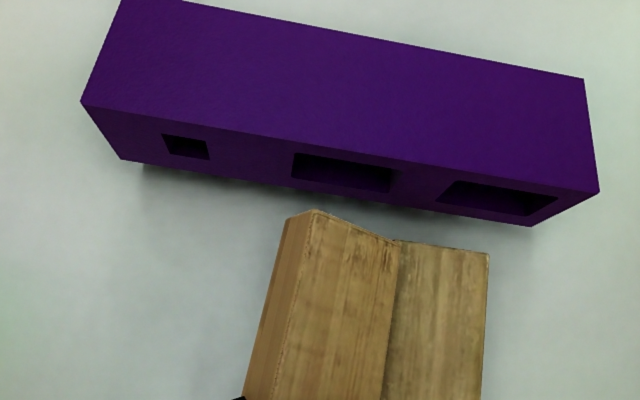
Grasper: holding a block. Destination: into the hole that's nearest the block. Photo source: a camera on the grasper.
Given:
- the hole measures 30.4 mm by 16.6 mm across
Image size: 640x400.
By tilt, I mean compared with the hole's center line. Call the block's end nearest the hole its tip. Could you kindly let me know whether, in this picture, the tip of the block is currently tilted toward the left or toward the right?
The tip is tilted toward the right.
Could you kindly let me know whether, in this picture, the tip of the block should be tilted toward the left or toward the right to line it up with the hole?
The tip should be tilted toward the left.
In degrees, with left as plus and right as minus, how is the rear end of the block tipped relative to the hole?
+5°
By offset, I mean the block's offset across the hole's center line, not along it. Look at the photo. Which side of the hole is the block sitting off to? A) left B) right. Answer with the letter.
B
